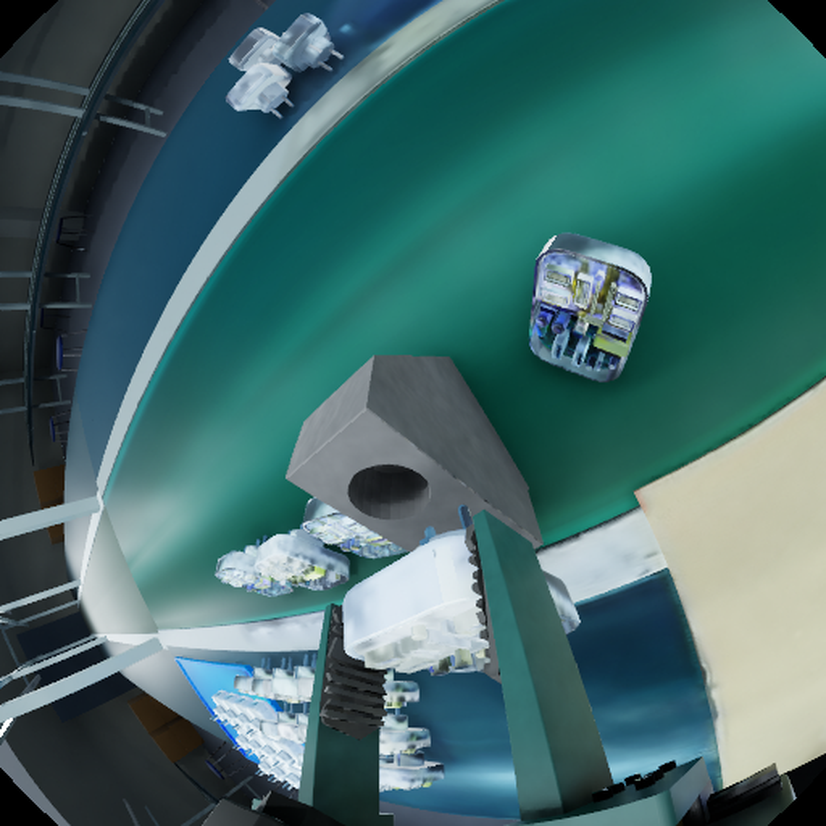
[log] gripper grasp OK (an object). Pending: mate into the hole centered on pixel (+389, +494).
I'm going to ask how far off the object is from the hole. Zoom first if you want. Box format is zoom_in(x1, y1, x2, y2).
zoom_in(240, 426, 640, 826)
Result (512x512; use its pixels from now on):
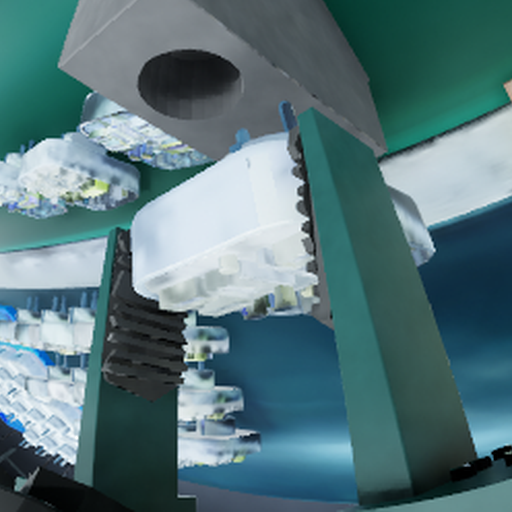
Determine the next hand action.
Swing the object's rear end 6° left, pivoting on its leading end. Move the object 25.2 mm left and 4.8 mm away from the camera. Then push it straight in.
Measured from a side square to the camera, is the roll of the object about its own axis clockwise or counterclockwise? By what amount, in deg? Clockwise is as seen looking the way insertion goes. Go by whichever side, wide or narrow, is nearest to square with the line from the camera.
counterclockwise, 32°
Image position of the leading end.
(262, 116)
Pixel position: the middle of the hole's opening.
(190, 87)
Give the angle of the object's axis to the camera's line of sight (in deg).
54°
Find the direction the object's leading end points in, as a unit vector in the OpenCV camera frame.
[-0.13, -0.59, 0.79]
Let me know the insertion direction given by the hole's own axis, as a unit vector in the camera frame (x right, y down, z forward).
[-0.02, -0.59, 0.81]
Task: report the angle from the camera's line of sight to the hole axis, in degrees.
48°
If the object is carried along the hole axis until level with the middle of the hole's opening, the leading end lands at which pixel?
(258, 77)
